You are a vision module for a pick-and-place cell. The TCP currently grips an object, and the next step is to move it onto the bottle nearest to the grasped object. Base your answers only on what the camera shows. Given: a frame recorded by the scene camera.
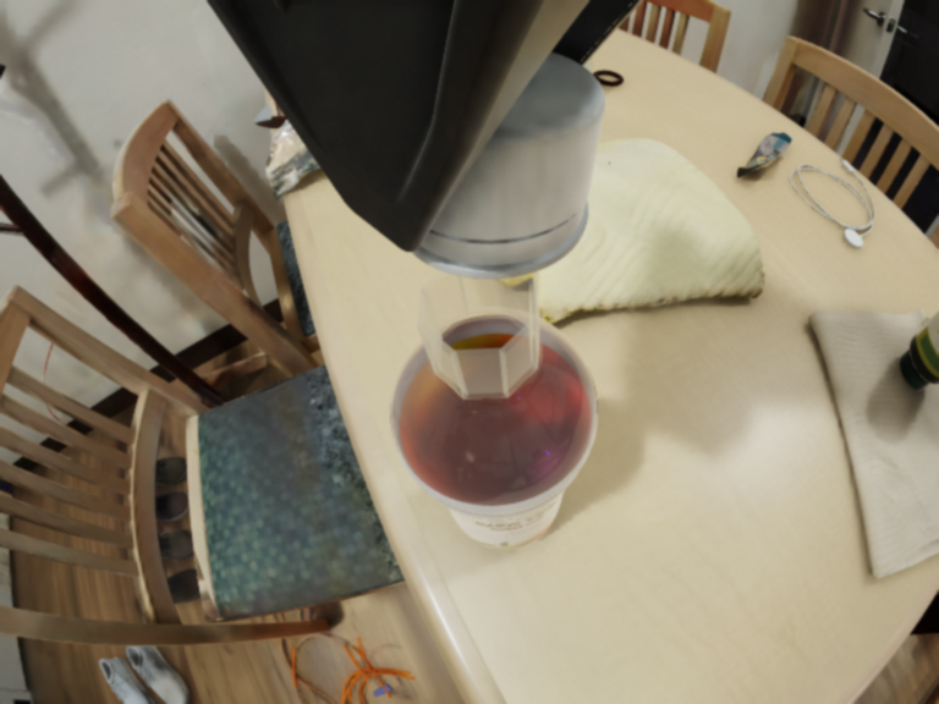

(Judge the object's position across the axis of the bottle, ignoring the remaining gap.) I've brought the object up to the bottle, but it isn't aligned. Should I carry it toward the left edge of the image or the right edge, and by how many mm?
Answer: The left edge, 4.9 mm

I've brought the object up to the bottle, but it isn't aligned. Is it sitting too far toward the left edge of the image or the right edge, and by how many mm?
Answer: The right edge, 4.9 mm

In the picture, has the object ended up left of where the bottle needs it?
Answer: No

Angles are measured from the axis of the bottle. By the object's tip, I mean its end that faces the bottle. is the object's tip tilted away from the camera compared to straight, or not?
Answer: yes

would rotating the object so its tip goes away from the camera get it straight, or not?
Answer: no

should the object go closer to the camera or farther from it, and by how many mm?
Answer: closer to the camera, 2.7 mm

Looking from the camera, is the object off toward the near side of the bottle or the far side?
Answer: Far side

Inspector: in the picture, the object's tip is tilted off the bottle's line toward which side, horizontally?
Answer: Left

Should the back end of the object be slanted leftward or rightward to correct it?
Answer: It should be slanted leftward.
